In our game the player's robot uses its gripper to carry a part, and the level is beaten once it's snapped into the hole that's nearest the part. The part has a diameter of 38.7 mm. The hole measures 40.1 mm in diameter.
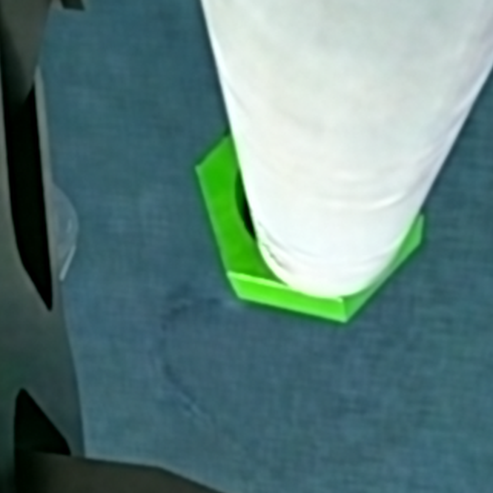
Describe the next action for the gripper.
Swing the part's tail end 3° left and 5° up in the image, pivoting on its leading end. Move the part 5.5 mm left and 10.8 mm up in the image. Then push it straight in.
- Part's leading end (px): (328, 224)
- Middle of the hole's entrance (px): (307, 189)
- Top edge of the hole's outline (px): (305, 120)
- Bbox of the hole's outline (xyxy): [234, 120, 381, 262]
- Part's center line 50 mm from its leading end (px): (332, 193)
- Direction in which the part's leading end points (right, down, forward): [0.08, 0.24, 0.97]
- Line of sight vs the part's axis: 8°
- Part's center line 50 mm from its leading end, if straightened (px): (321, 175)
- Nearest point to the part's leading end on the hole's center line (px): (307, 186)
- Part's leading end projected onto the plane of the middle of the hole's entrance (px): (329, 228)
